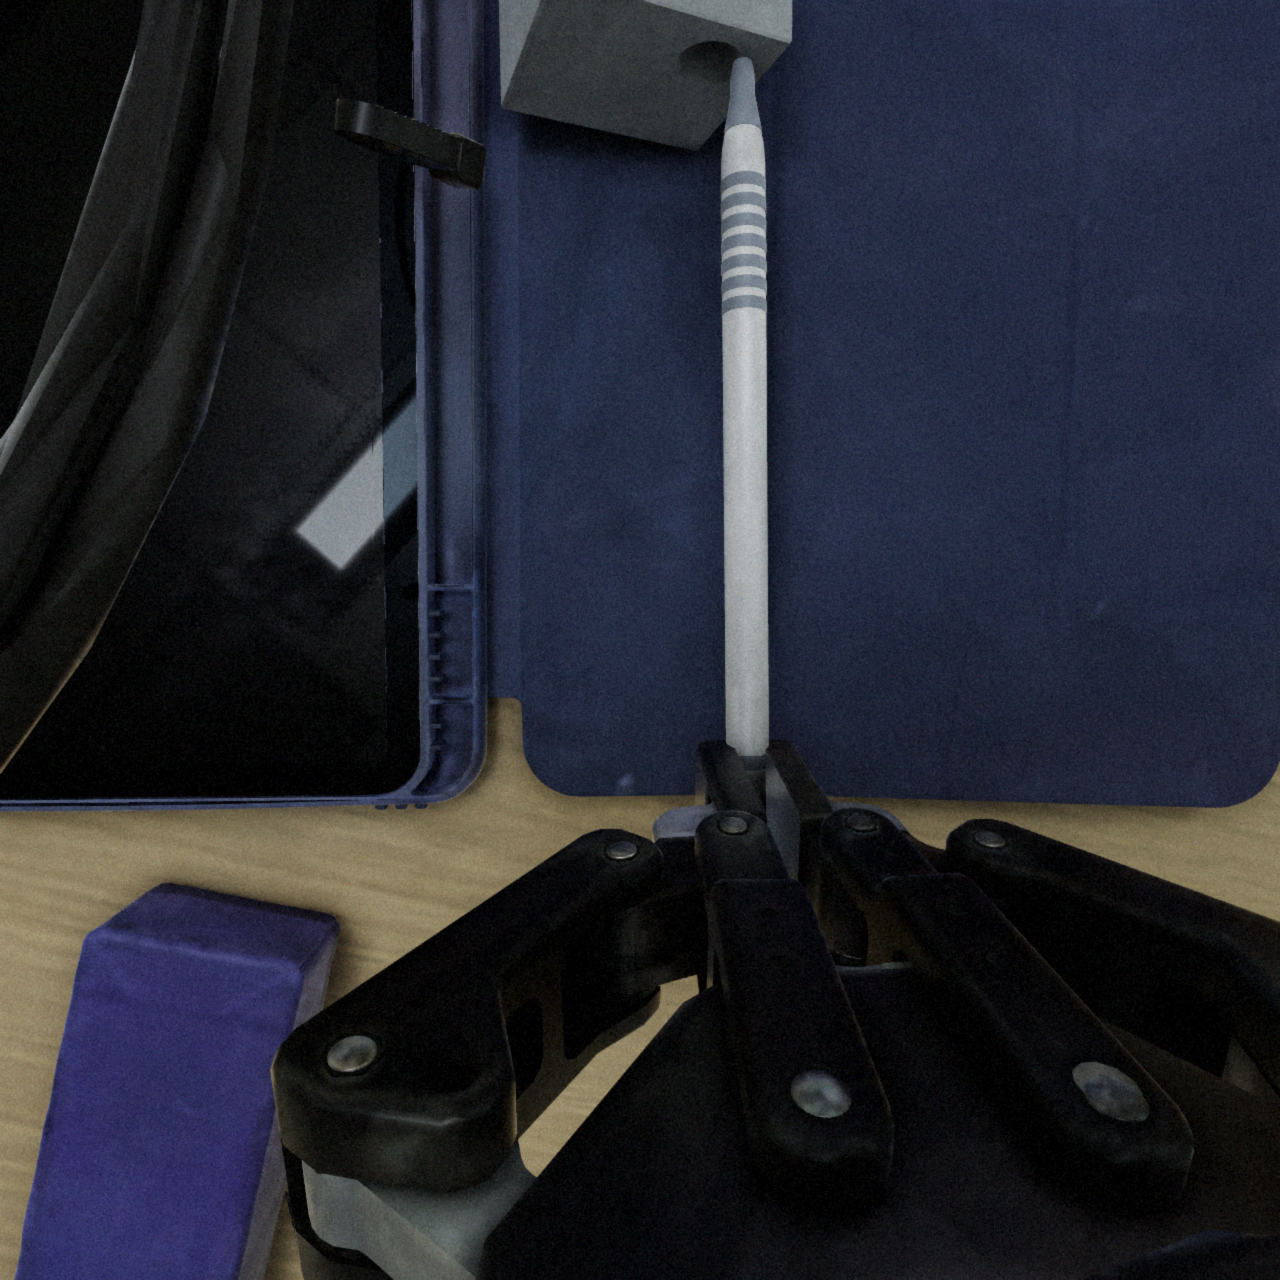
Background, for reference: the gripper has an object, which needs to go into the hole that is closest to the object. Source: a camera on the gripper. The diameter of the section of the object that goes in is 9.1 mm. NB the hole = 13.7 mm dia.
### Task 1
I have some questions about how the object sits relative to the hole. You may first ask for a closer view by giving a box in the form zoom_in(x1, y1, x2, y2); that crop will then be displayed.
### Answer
zoom_in(680, 0, 910, 230)
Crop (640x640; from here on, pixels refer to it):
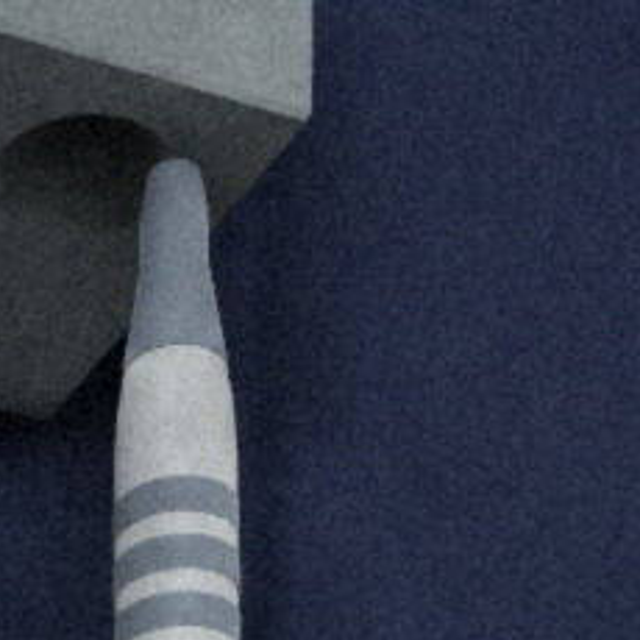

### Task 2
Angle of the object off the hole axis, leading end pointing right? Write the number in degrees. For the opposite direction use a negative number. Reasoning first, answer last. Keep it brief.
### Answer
Leading end at [173, 168]
20 mm back along its center line: [175, 451]
If it were straight, that would be at [172, 456]
The difference has a component of 2.8 px right
At about 13.84 px/mm, that's 2.8 / 13.84 = 0.2 mm
Its back end leans asin(0.2 / 20) = 1° that way, so its leading end points left
Answer: -1

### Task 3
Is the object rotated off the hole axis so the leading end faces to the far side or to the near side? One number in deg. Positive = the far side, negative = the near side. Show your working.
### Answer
If it were straight, the object would be seen about 58° from end-on
It's seen about 56° from end-on
Its back end leans 58 - 56 = 2° to the near side, so its leading end points to the far side
Answer: 2

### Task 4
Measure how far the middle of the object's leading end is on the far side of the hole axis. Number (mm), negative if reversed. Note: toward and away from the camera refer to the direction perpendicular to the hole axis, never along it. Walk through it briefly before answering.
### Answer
Leading end at [173, 168], hole at [81, 177]
Gap along the axis ≈ 2.0 mm
Pushed straight in, it lands at [173, 139]
Its miss has a component of 30.9 px to the near side
Scale that way ≈ 9.05 px/mm
Offset = 30.9 / 9.05 = 3.4 mm
Answer: -3.4
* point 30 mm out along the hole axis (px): [82, 597]
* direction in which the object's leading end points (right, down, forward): [-0.02, -1.00, -0.04]
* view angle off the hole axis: 58 degrees
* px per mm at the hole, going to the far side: 8.8
